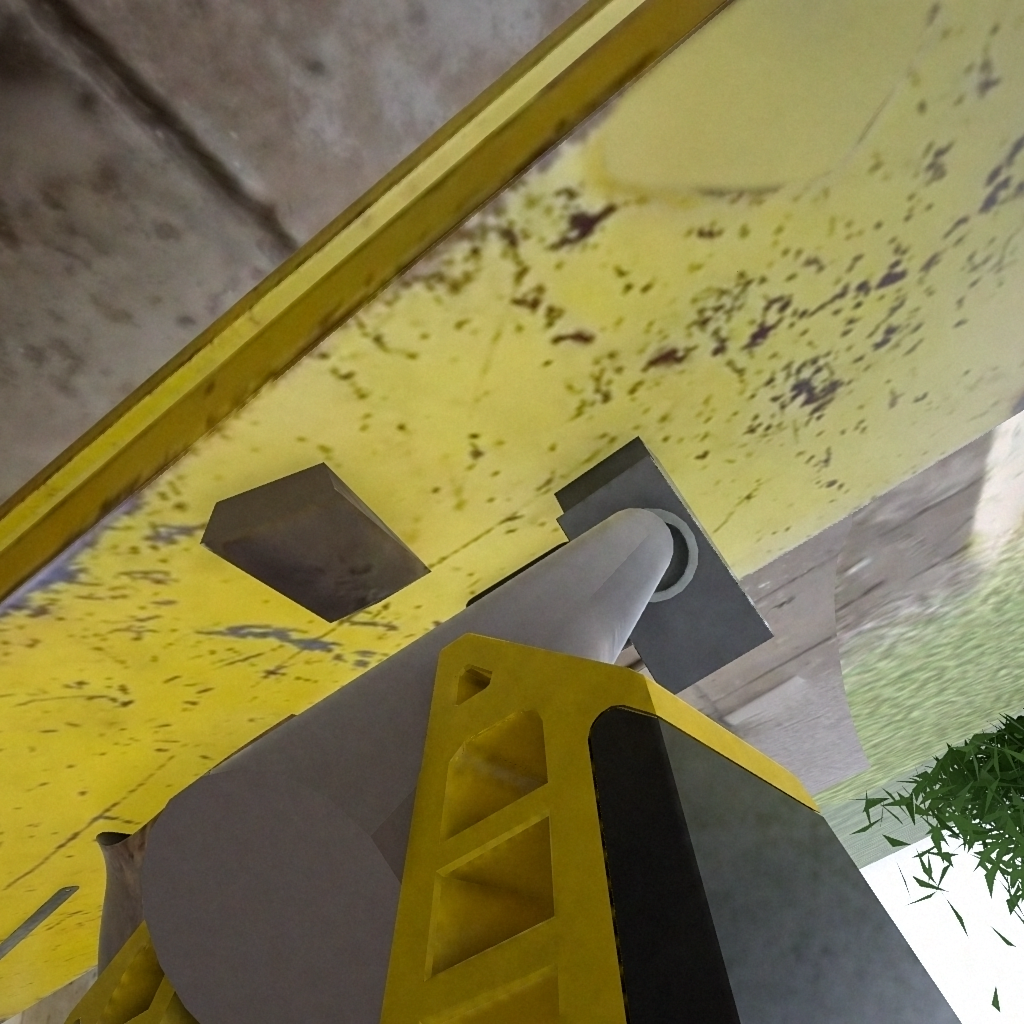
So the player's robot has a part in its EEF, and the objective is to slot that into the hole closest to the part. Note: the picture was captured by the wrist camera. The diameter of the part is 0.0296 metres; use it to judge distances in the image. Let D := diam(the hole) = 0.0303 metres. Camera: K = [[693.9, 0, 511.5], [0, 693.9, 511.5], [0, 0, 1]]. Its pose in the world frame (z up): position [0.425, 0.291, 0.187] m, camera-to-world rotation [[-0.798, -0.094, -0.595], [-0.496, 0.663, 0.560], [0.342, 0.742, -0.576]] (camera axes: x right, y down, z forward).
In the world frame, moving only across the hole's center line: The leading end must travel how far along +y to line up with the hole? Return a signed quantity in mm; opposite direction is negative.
-1.5
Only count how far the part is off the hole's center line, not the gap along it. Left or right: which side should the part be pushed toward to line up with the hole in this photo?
right
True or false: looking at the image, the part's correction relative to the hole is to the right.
True
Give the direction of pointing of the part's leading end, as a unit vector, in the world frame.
[-0.80, 0.30, -0.52]
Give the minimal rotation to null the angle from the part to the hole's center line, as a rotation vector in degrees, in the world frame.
[8, 12, -5]
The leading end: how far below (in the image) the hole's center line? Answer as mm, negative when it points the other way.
-3.2
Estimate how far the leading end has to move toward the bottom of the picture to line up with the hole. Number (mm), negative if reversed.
3.2
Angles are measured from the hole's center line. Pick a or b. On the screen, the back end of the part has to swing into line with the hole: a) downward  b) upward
b
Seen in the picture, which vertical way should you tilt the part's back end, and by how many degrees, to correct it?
Up, 15°
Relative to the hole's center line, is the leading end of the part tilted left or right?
left
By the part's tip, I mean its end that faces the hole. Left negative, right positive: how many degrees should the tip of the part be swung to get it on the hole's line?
3°
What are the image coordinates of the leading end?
(634, 545)
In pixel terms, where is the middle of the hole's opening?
(649, 554)
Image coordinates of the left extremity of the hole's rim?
(612, 556)
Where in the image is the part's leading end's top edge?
(632, 507)
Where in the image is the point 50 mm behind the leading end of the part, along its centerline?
(612, 569)
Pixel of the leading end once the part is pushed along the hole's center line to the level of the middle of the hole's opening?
(638, 547)
